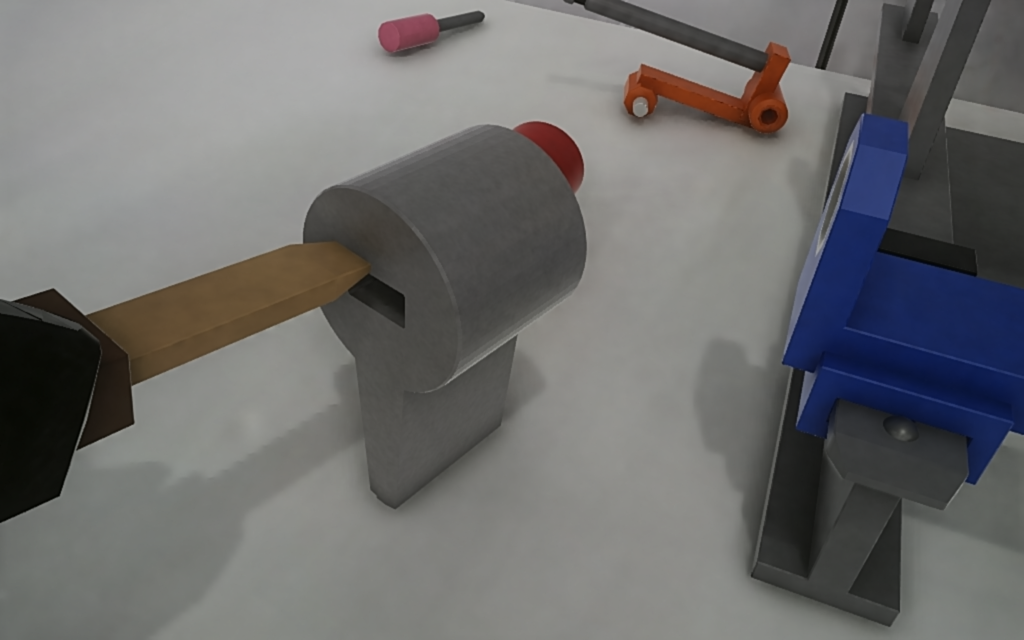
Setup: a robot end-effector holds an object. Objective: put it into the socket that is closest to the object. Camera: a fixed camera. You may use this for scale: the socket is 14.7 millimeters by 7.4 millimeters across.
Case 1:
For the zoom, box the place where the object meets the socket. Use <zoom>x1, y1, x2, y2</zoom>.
<zoom>190, 70, 510, 390</zoom>
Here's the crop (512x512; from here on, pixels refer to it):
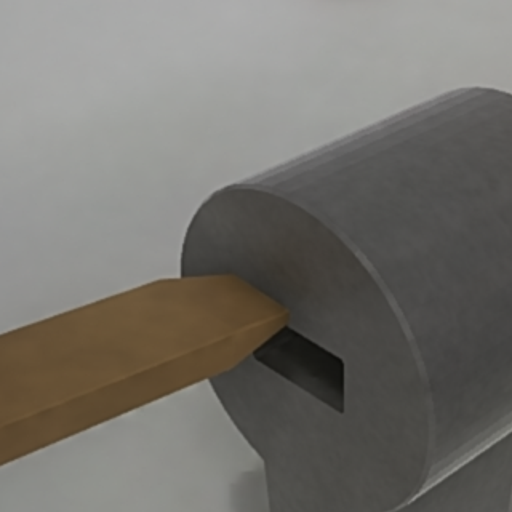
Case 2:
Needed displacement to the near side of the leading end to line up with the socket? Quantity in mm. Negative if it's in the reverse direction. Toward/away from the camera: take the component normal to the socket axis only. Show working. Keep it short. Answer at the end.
Leading end at [261, 298], socket at [296, 359]
Gap along the axis ≈ 2.2 mm
Pushed straight in, it lands at [277, 290]
Its miss has a component of 16.3 px to the near side
Scale that way ≈ 5.02 px/mm
Offset = 16.3 / 5.02 = 3.2 mm
Answer: -3.2
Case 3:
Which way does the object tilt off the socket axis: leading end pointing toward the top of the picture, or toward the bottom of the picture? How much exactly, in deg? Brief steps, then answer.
Leading end at [261, 298]
30 mm back along its center line: [12, 393]
If it were straight, that would be at [15, 423]
The difference has a component of 26.8 px toward the top of the picture
At about 11.07 px/mm, that's 26.8 / 11.07 = 2.4 mm
Its rear end leans asin(2.4 / 30) = 5° that way, so its leading end points toward the bottom of the picture
Answer: 5° down
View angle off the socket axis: 57°
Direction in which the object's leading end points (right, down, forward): [0.62, -0.34, 0.70]
